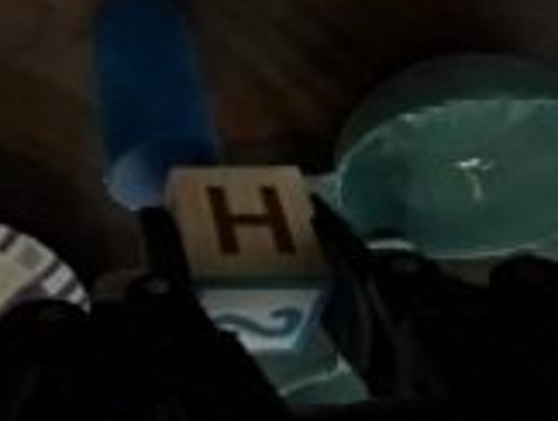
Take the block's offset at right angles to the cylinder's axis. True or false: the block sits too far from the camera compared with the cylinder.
True
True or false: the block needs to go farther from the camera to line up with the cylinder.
False
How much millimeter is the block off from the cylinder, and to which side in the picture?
12 mm to the right
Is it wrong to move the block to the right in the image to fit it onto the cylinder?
Yes
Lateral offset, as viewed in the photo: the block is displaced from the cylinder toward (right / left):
Right
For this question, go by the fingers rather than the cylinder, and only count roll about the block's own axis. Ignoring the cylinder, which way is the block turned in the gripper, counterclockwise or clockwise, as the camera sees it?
It's turned clockwise in the gripper.
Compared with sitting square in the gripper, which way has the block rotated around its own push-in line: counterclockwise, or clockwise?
It has rotated clockwise, by 7 degrees.
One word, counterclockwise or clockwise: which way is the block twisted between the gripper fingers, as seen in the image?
clockwise
